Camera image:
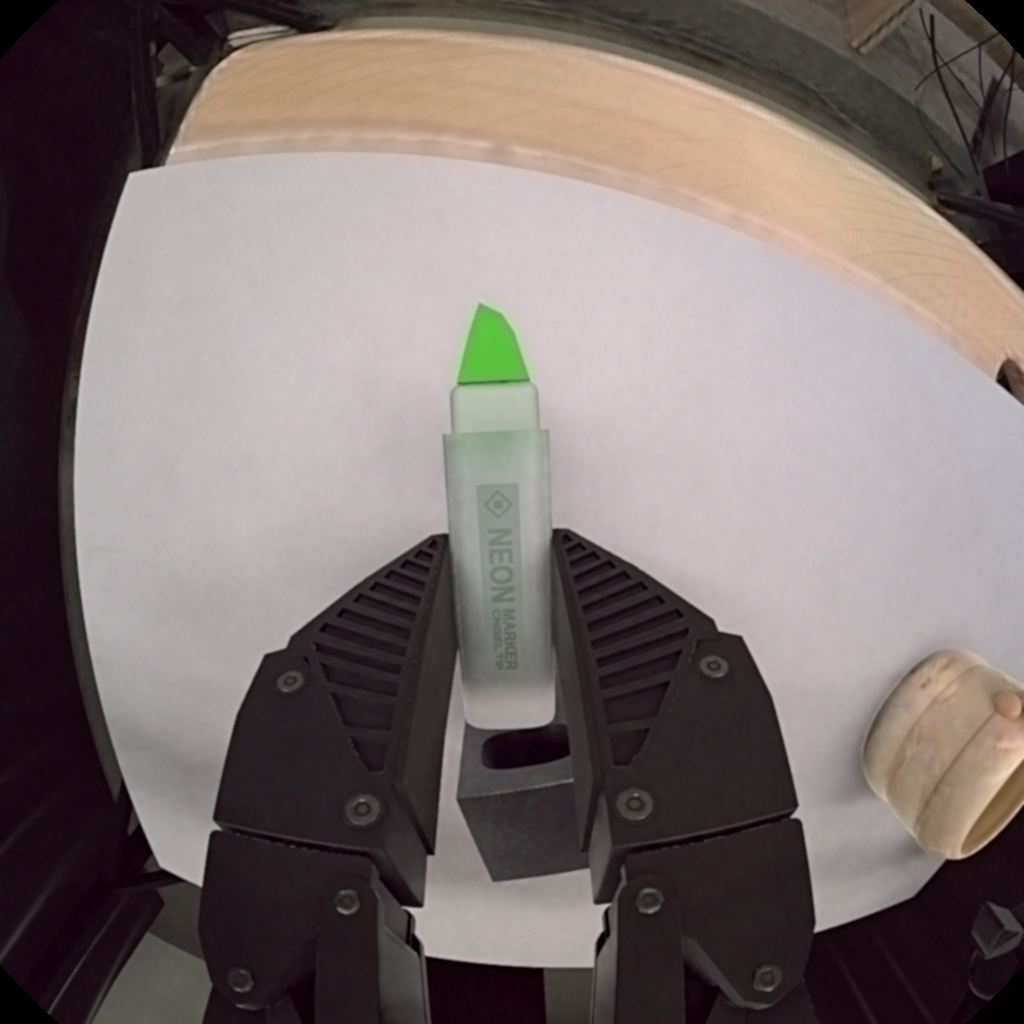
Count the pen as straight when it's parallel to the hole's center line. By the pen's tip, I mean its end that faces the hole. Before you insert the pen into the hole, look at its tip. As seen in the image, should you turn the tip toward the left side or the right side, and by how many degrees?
The right side, 9 degrees

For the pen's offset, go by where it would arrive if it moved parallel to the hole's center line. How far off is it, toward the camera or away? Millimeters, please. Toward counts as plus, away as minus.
-6.1 mm

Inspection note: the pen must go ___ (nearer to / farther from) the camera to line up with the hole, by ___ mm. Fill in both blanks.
Nearer to, 6.1 mm

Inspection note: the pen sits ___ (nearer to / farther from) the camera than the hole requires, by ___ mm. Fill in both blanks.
Farther from, 6.1 mm

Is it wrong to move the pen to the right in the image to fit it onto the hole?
No
